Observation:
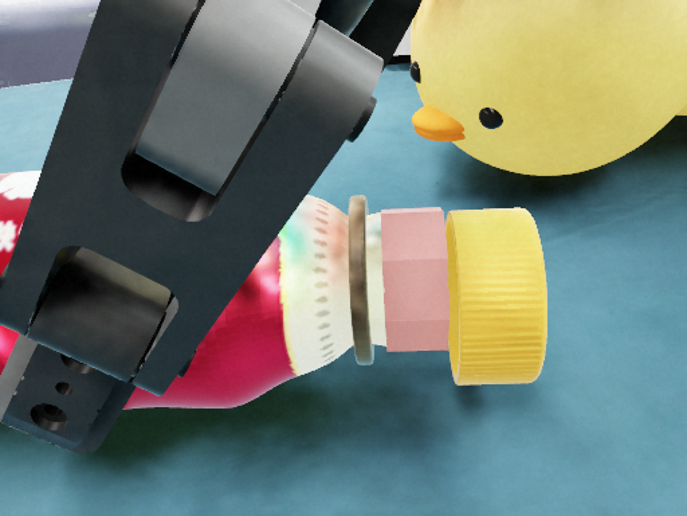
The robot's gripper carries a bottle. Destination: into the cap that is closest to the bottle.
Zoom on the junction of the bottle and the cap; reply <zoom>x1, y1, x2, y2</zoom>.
<zoom>180, 130, 550, 500</zoom>
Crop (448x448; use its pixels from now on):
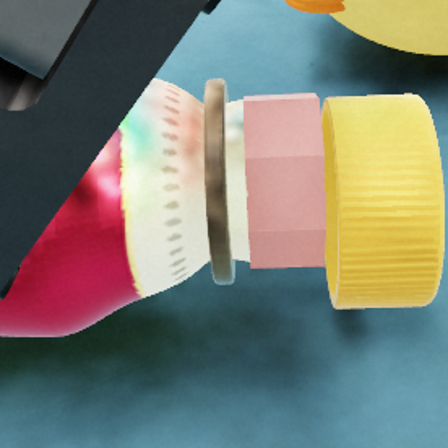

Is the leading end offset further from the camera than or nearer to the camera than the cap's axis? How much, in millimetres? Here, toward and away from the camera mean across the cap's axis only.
Hard to tell from this view: somewhere between 10.0 mm nearer and 4.0 mm further. A closer look or another angle would help.
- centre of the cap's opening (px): (328, 202)
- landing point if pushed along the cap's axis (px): (327, 177)

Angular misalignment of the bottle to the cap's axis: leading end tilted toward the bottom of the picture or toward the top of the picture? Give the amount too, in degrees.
0 degrees
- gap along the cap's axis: 1.3 mm

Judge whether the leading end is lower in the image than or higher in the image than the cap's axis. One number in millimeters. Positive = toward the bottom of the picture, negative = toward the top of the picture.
-4.5
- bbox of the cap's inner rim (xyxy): [320, 109, 338, 296]
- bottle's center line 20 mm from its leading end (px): (207, 182)
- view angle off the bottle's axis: 86 degrees
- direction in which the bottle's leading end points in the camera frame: [1.00, -0.04, -0.08]

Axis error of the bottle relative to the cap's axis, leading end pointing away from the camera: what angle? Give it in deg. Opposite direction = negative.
-1
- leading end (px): (319, 177)
